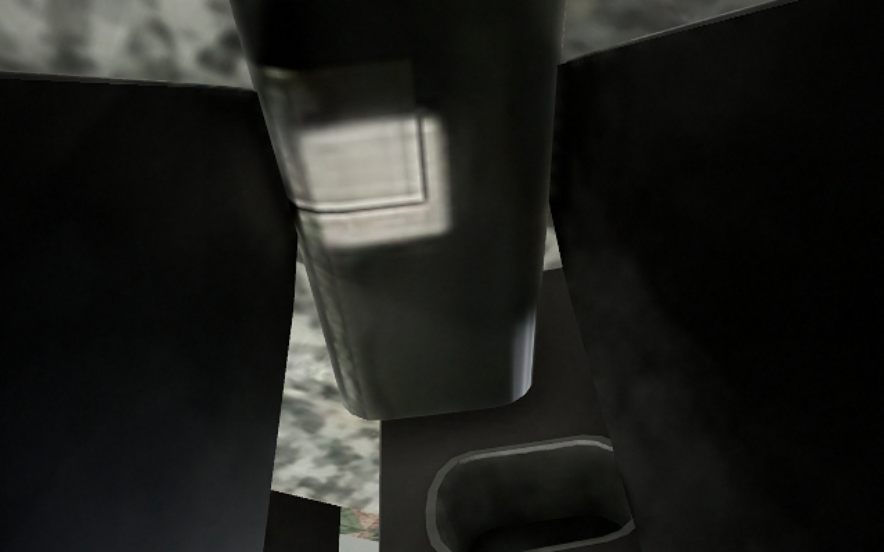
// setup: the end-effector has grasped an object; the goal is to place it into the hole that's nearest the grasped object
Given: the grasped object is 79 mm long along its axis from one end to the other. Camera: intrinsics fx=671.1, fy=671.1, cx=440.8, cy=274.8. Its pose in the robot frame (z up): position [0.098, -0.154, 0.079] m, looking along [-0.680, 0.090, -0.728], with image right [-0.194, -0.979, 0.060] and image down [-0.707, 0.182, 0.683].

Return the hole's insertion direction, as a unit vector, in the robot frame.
[-1.00, 0.00, 0.00]
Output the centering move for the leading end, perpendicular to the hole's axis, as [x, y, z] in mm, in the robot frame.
[0.0, -9.5, 11.8]
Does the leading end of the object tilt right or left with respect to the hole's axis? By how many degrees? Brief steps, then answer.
Leading end at x=437, y=379
30 mm back along its center line: x=418, y=186
If it were straight, that would be at x=374, y=189
The difference has a component of 43.1 px right
At about 10.54 px/mm, that's 43.1 / 10.54 = 4.1 mm
Its back end leans asin(4.1 / 30) = 8° that way, so its leading end points left
Answer: 8° left
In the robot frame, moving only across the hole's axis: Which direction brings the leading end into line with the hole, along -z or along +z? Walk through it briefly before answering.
Move right ≈ 8.0 mm, along [0.00, -0.99, -0.12]
Move to the far side ≈ -12.8 mm, along [0.00, 0.12, -0.99]
z: 8.0 × -0.12 + -12.8 × -0.99 = 11.7 mm
Answer: +z
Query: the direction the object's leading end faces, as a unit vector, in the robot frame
[-0.99, 0.14, -0.01]
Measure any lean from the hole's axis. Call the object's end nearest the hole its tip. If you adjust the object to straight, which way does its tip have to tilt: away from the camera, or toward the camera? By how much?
Toward the camera, 2 degrees
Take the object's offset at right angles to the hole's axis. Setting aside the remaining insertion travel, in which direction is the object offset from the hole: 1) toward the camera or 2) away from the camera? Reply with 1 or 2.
2
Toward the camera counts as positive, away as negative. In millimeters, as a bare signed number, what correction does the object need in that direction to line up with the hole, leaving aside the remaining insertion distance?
12.8
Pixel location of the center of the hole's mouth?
x=535, y=494
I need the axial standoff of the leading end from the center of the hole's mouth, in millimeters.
10.7
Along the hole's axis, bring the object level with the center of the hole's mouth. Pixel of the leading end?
x=452, y=426
